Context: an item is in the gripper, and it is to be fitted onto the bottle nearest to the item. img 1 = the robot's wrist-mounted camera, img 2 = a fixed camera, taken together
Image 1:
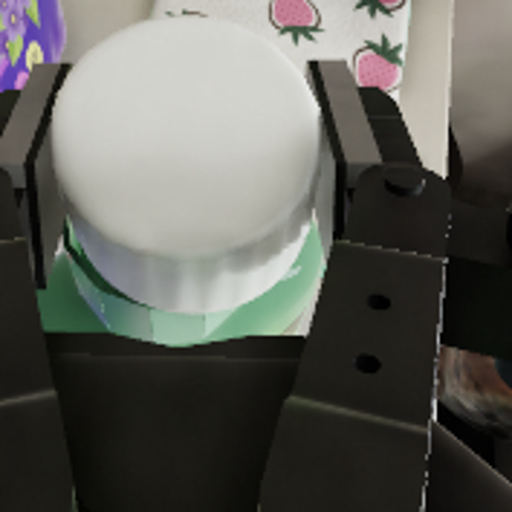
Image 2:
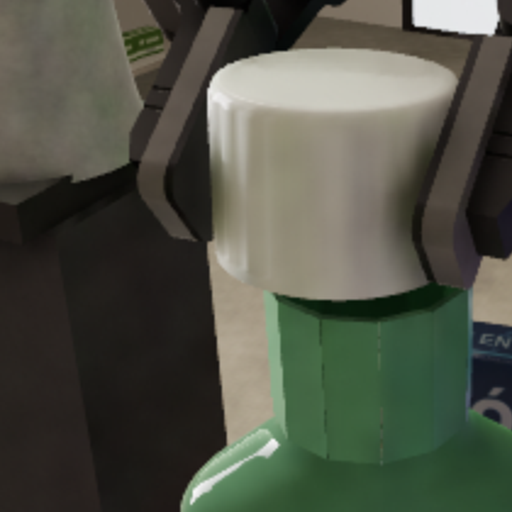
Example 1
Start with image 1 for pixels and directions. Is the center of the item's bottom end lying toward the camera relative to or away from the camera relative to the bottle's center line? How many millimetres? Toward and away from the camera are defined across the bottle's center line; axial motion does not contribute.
0.2 mm toward
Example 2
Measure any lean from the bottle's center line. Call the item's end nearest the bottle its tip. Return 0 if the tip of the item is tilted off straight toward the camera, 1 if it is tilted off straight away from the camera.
1
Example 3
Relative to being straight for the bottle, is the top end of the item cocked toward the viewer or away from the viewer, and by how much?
Toward the viewer, 3°
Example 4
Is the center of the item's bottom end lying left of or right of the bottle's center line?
right
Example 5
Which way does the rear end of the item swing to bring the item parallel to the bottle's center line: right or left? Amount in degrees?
1° right
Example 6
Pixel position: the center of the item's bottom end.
[189, 196]
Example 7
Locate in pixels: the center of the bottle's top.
[157, 203]
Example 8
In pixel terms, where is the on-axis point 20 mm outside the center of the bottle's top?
[153, 160]
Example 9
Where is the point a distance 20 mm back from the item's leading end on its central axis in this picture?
[187, 157]
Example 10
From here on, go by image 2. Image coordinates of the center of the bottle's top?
[368, 269]
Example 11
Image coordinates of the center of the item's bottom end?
[336, 249]
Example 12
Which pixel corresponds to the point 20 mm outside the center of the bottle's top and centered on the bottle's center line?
[365, 165]
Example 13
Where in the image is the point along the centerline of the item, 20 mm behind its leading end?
[335, 143]
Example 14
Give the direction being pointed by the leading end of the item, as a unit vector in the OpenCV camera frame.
[-0.01, 0.92, 0.40]
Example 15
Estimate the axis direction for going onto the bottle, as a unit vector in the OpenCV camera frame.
[0.02, 0.90, 0.43]
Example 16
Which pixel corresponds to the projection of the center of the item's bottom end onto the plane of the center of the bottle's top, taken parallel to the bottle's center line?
[337, 264]
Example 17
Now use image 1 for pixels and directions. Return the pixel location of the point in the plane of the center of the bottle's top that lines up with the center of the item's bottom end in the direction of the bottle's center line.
[189, 203]
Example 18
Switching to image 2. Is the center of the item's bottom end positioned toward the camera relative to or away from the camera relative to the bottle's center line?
away
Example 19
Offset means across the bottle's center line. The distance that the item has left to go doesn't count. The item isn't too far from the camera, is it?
Yes, it is.
